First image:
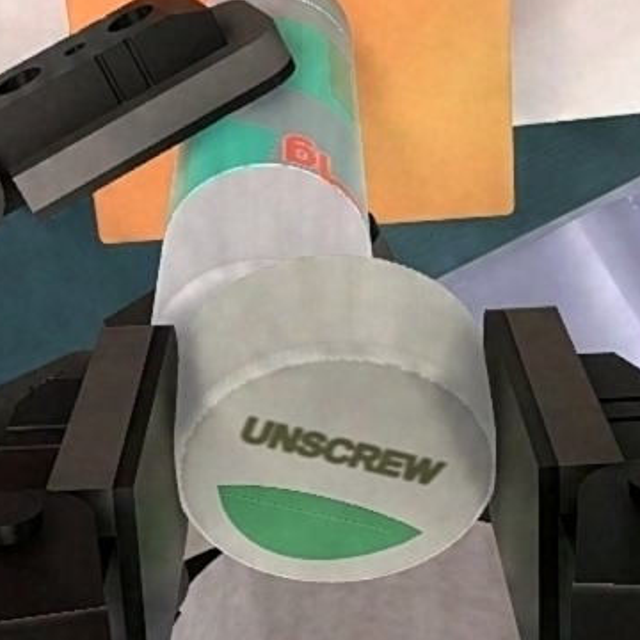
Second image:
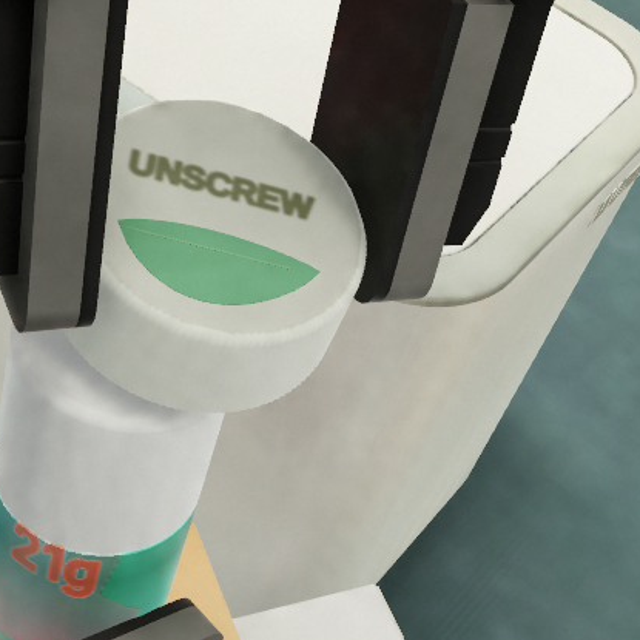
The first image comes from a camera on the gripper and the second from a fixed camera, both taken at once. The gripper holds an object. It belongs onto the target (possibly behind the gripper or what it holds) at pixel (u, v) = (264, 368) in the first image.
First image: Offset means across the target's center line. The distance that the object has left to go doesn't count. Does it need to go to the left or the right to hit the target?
left
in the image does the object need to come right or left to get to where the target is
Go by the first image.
left
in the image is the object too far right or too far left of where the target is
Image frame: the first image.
too far right
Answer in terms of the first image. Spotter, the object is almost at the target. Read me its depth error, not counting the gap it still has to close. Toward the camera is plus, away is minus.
+2.2 mm
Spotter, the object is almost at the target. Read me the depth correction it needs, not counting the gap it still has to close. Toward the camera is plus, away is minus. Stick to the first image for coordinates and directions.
-2.2 mm
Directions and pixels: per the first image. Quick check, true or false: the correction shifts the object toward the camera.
False
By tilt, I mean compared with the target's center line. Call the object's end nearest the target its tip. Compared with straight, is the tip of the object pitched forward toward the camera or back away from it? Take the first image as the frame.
The tip is pitched forward toward the camera.
